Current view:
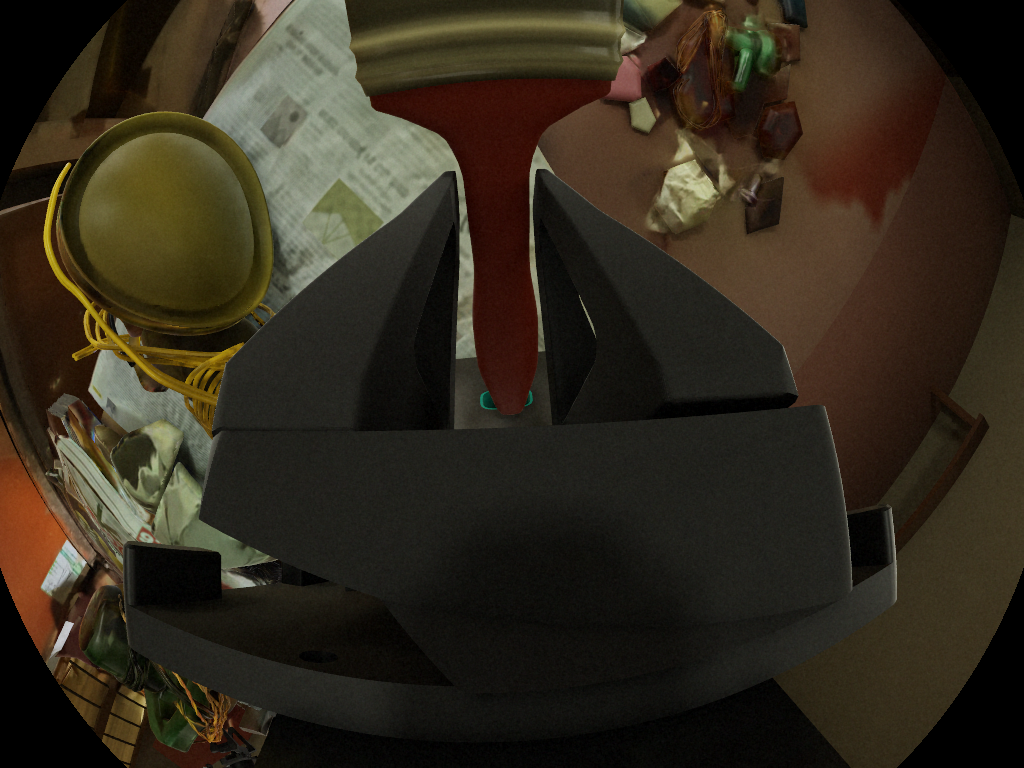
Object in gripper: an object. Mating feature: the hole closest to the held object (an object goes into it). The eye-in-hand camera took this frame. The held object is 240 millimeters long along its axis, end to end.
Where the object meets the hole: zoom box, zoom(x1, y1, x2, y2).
zoom(430, 250, 670, 490)
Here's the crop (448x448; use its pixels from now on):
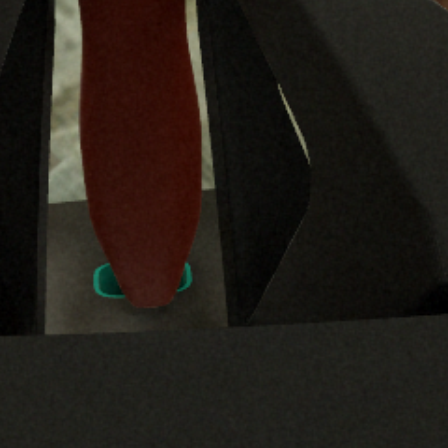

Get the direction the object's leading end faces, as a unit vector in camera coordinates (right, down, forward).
[0.03, 0.56, 0.83]

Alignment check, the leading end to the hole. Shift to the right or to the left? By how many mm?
1.7 mm left

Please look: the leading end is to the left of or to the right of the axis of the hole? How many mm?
1.7 mm right

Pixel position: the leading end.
(151, 302)

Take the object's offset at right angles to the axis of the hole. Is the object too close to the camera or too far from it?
Too close

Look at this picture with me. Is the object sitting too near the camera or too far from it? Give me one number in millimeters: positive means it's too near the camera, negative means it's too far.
+11.2 mm

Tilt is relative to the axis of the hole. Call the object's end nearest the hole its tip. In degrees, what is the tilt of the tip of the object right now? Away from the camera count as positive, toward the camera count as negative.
+8°

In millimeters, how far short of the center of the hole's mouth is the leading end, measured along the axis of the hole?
3.2 mm

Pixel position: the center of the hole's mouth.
(142, 277)

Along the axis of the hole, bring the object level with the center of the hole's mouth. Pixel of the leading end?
(151, 310)

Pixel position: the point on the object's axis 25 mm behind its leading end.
(147, 247)
